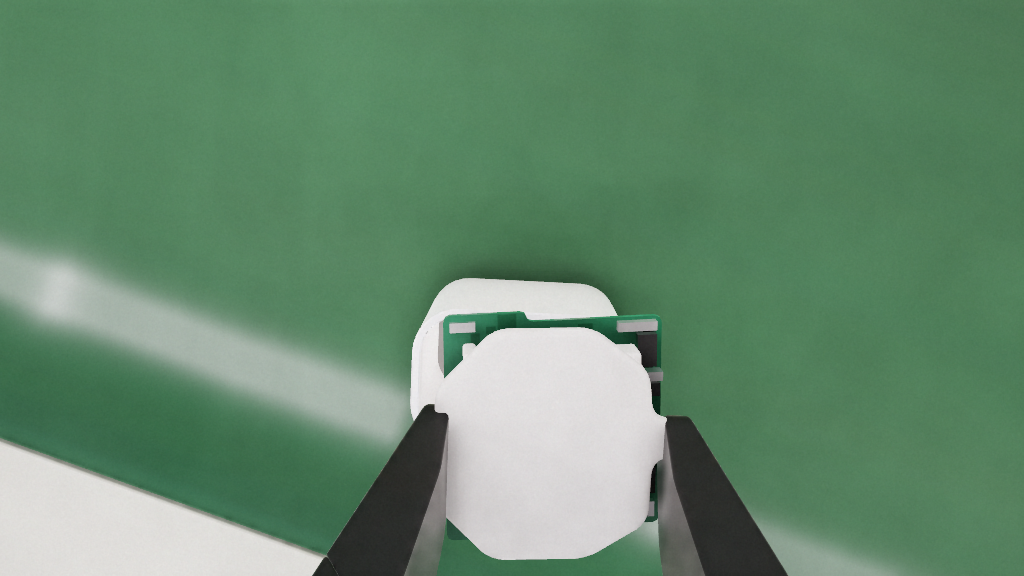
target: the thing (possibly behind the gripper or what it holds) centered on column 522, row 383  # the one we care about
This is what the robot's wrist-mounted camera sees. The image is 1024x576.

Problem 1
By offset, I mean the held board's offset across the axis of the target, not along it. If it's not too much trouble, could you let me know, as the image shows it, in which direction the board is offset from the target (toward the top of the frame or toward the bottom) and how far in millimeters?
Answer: Toward the bottom of the frame, 1 mm

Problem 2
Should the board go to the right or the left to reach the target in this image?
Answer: The left
